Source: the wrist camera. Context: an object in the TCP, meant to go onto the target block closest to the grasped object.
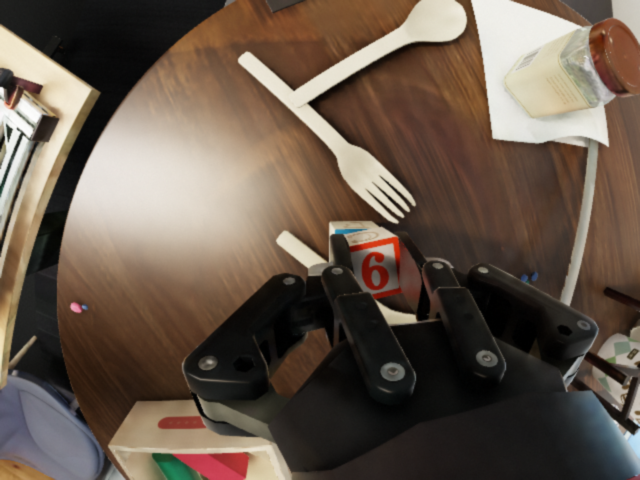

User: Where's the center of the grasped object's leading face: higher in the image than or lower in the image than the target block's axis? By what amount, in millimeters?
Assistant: Lower, 1.0 mm
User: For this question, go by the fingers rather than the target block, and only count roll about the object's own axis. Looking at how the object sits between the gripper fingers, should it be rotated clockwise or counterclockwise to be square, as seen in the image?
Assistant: Clockwise
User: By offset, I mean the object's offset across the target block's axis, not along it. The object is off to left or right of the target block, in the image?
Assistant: Right
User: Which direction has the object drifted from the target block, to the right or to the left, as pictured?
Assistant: It has drifted to the right.
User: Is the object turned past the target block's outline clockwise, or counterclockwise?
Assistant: counterclockwise
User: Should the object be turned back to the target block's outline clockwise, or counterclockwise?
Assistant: clockwise
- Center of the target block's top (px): (358,252)
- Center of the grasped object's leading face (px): (362,256)
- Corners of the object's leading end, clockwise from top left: (333,236), (382,226), (389,274), (342,285)
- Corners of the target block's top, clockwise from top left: (333,229), (383,228), (382,274), (333,276)
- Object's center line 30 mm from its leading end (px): (372,271)
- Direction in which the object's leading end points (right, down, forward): [-0.05, -0.20, 0.98]
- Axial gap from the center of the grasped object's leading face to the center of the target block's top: 4.5 mm
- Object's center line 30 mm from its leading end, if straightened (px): (373,270)
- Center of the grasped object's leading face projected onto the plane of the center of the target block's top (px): (361,254)
